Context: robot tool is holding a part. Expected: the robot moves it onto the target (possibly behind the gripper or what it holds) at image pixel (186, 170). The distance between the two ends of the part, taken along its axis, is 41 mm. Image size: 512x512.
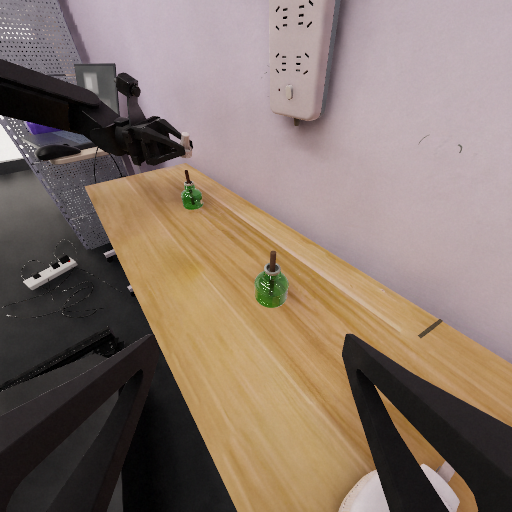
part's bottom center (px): (184, 154)
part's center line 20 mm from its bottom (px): (185, 144)
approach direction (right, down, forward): [0.01, 0.75, 0.66]
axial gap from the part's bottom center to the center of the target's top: 31.2 mm
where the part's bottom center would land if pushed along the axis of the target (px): (187, 169)
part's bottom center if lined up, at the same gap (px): (182, 154)
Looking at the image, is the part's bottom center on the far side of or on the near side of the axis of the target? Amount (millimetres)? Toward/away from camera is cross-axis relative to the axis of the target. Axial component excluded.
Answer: Unclear from this view: probably between 2.0 mm to the near side and 23.0 mm to the far side. A closer look or another angle would help.
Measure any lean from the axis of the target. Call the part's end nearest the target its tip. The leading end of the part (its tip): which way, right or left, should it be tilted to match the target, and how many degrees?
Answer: Right, 13.6°
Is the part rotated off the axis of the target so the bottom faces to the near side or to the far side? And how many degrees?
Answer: 16.2° to the far side
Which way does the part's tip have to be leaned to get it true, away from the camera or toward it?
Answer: Toward
